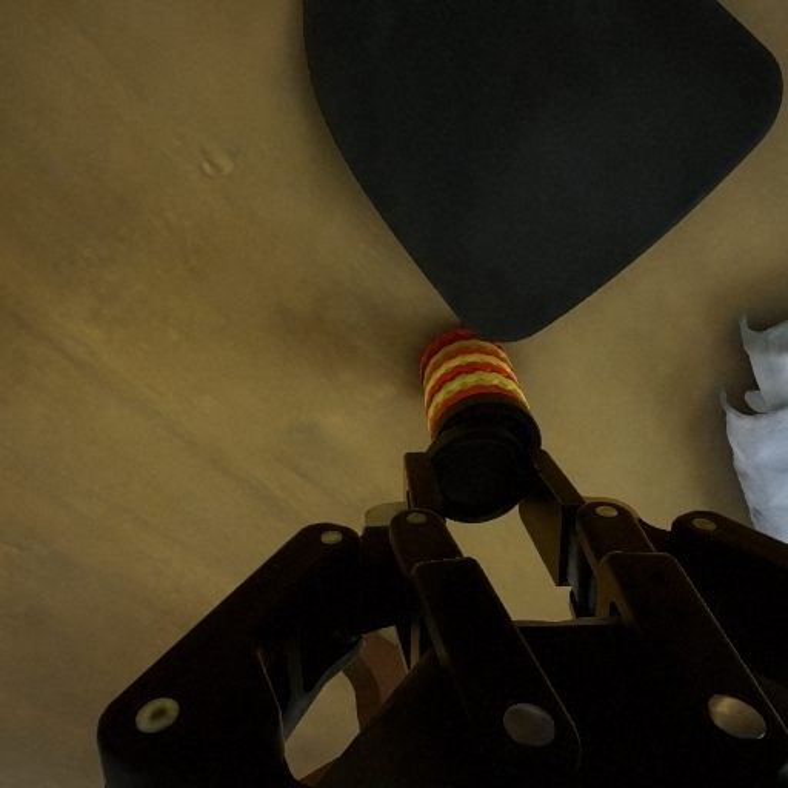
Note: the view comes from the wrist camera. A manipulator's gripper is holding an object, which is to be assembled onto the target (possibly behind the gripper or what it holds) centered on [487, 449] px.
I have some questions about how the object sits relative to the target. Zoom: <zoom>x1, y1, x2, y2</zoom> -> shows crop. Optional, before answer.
<zoom>340, 330, 580, 570</zoom>
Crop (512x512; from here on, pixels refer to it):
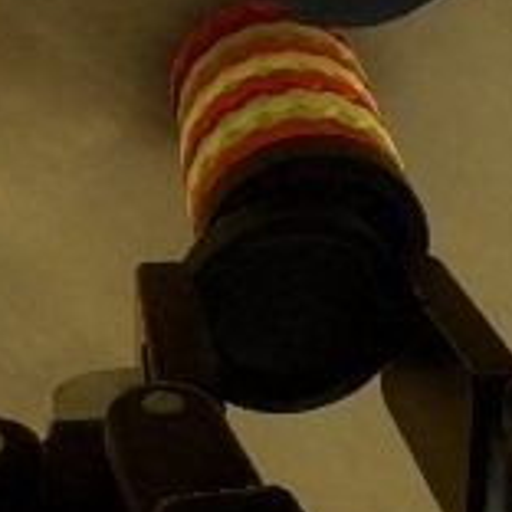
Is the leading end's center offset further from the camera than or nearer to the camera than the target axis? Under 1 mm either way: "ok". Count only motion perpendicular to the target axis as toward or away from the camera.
further
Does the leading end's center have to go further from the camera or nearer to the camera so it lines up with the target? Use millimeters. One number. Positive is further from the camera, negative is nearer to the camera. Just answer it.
-3.3
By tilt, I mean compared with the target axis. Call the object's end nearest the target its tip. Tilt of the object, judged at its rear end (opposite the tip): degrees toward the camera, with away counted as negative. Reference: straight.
3°
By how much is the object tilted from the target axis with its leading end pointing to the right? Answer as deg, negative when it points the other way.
-2
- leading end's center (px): (283, 295)
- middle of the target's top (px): (315, 256)
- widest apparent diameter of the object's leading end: 224 px
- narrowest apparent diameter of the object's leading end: 186 px
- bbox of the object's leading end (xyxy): [173, 196, 394, 387]
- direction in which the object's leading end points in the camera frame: [-0.06, -0.42, 0.90]
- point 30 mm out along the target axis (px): (362, 403)
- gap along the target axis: 2.2 mm
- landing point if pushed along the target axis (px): (281, 286)
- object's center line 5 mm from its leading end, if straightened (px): (289, 317)
